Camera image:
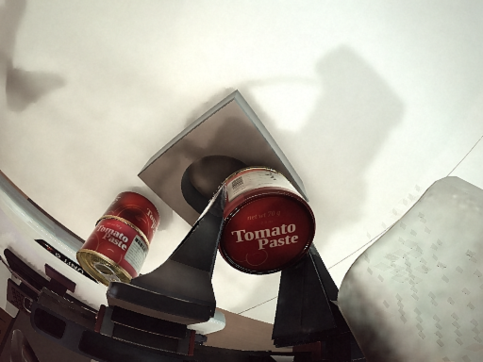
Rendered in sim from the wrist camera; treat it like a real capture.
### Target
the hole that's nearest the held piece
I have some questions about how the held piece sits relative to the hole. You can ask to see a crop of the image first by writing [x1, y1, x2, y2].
[140, 30, 410, 300]
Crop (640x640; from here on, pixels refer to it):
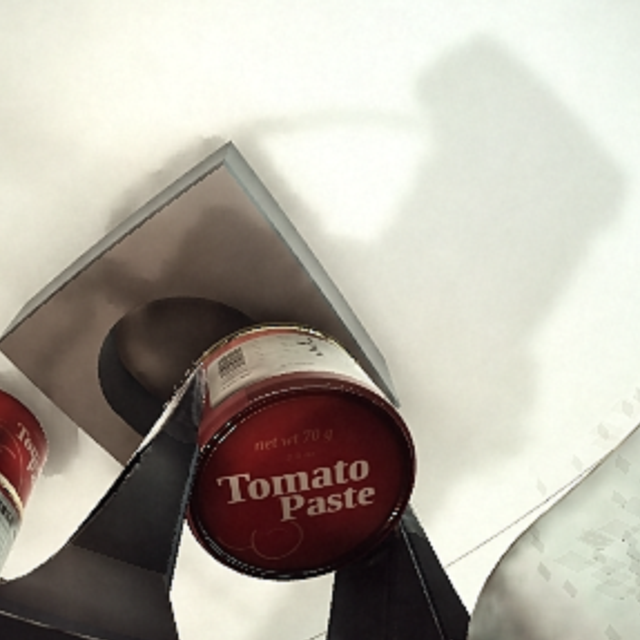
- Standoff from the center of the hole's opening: 9.8 mm

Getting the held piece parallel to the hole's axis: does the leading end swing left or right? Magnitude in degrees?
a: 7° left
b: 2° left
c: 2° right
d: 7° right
d
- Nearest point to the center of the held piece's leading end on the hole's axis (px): [186, 403]
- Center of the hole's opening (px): [190, 382]

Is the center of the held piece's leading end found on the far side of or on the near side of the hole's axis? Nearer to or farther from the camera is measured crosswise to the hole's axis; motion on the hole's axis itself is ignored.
Far side

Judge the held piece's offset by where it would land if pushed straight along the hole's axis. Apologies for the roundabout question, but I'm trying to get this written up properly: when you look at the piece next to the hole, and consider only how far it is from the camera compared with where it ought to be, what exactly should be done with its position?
Move it closer to the camera

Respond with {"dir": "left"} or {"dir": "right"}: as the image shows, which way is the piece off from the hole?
{"dir": "right"}
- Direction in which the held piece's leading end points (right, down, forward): [-0.11, -0.33, 0.94]
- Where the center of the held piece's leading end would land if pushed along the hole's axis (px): [274, 394]
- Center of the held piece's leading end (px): [274, 416]

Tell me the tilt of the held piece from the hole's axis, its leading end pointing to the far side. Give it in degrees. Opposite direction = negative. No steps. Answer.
15

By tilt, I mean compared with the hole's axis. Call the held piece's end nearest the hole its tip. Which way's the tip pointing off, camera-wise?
Away from the camera.
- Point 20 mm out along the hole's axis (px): [181, 427]
